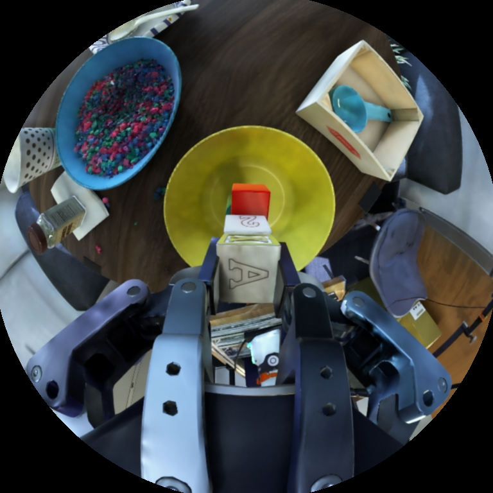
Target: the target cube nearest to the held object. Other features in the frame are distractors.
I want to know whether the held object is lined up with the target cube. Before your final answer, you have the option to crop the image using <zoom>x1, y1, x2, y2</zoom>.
<zoom>190, 210, 320, 340</zoom>
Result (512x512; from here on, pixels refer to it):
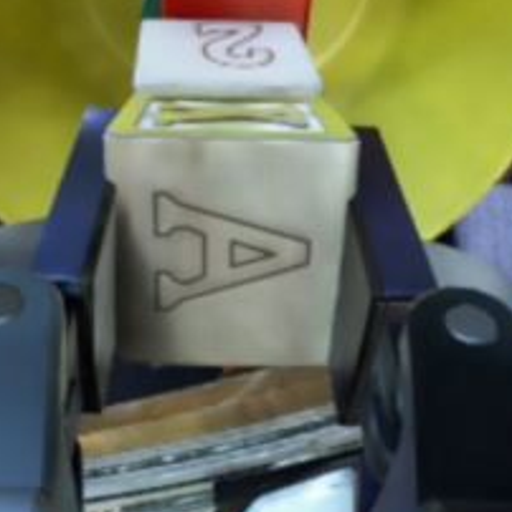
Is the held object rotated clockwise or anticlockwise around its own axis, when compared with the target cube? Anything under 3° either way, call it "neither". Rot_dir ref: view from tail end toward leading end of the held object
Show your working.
Across its leading end, its midline runs from (134, 186) to (318, 188)
Matched to the target cube, that would run from (134, 184) to (318, 191)
So it's rolled about 2° anticlockwise
=> neither
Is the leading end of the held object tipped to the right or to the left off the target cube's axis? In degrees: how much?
1° right
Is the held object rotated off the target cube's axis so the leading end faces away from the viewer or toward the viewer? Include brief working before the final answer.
If it were straight, the held object would be seen about 35° from end-on
It's seen about 18° from end-on
Its tail end leans 35 - 18 = 17° toward the viewer, so its leading end points away from the viewer
=> away
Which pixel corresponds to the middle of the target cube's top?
(224, 164)
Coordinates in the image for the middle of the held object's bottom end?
(226, 187)
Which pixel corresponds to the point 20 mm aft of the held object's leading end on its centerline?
(228, 233)
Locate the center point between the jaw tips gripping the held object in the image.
(229, 175)
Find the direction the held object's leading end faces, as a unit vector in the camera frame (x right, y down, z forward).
[-0.01, -0.24, 0.97]
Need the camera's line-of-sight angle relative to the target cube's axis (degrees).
33
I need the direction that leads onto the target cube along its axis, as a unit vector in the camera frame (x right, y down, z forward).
[-0.06, -0.51, 0.86]
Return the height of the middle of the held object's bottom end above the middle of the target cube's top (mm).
6.2
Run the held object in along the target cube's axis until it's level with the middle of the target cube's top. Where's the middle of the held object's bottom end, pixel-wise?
(224, 166)
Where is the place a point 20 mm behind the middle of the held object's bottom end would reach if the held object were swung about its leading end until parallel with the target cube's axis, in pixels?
(236, 270)
